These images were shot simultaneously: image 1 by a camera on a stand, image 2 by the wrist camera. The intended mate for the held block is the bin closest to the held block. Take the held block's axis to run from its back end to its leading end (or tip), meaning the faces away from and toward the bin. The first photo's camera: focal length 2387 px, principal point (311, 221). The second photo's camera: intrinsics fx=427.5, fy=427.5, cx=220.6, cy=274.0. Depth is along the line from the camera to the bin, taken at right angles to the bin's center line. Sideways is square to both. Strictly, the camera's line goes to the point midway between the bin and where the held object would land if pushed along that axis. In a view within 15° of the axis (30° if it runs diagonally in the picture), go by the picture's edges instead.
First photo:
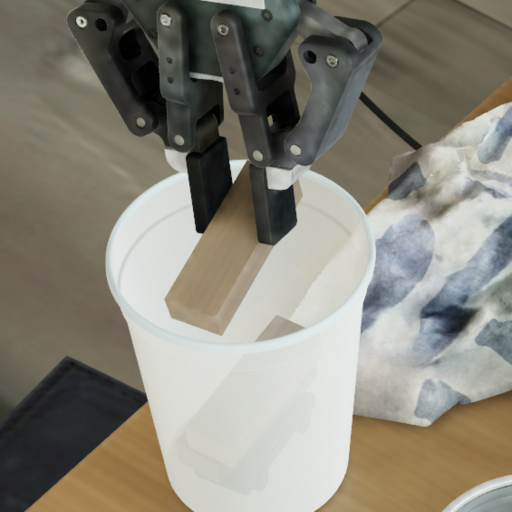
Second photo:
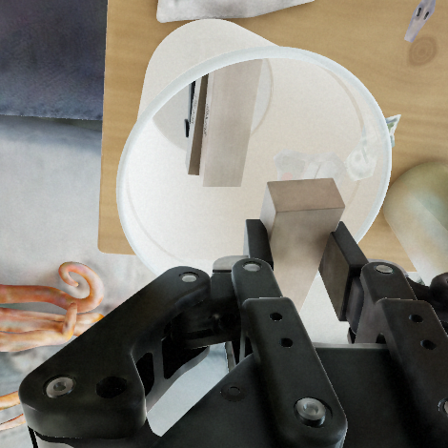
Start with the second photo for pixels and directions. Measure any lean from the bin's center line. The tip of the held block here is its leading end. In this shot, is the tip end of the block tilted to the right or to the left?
It's tilted to the right.
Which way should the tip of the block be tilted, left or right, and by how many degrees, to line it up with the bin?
Left, 6 degrees
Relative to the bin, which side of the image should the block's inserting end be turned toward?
Left
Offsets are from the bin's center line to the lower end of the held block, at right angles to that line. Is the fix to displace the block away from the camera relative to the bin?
No
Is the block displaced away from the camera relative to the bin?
Yes
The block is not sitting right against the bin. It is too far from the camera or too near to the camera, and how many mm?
Too far from the camera, by 17 mm.
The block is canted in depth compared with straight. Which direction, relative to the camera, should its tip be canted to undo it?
Away from the camera
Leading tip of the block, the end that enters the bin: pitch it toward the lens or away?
Away
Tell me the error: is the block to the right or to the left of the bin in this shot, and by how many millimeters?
To the right, 1 millimeter
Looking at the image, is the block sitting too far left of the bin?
No
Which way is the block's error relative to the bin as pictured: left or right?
Right
